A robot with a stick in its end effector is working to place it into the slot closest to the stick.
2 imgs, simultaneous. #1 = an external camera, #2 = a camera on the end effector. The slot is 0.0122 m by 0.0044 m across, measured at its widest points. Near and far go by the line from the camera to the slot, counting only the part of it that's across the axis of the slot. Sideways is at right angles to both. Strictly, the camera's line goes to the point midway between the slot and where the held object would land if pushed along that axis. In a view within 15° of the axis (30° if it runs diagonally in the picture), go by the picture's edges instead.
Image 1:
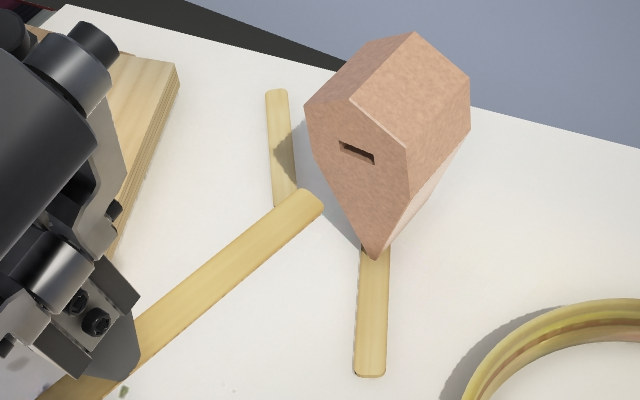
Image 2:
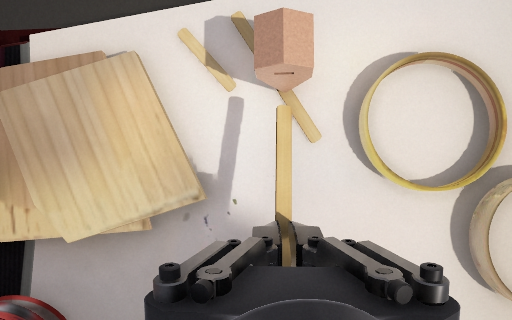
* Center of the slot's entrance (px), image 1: [356, 152]
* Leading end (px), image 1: [314, 197]
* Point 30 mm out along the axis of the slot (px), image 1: [292, 221]
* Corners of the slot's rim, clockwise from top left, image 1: [338, 140], [373, 154], [374, 165], [340, 151]
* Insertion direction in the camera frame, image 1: [0.59, -0.64, 0.49]
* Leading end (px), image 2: [284, 105]
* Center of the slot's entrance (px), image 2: [284, 73]
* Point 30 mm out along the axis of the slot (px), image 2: [284, 121]
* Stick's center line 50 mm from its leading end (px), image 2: [283, 186]
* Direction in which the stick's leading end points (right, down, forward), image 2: [0.02, -0.97, 0.26]
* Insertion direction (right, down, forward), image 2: [0.00, -1.00, 0.08]
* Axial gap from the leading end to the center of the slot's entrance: 20.0 mm
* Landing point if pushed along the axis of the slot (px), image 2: [283, 73]
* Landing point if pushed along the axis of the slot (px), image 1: [356, 152]
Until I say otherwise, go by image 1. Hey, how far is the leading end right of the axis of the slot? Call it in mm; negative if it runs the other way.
-0.2
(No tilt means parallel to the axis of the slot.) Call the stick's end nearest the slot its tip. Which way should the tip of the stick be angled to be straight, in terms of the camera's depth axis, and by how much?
Toward the camera, 8°
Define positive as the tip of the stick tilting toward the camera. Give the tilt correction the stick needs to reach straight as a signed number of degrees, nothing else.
8
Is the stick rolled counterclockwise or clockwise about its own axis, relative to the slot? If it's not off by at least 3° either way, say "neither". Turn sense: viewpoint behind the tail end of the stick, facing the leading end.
Clockwise
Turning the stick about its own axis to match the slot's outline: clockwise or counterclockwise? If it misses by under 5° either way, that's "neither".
Counterclockwise
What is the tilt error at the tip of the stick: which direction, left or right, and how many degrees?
Right, 6°
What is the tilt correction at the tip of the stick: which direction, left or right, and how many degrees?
Left, 6°
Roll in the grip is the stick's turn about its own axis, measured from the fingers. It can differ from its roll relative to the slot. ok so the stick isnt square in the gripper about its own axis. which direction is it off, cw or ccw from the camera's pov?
cw
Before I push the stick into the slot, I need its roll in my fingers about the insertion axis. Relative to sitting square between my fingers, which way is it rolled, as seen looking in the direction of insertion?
Clockwise
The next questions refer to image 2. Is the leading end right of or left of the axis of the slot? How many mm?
Left, 0.2 mm
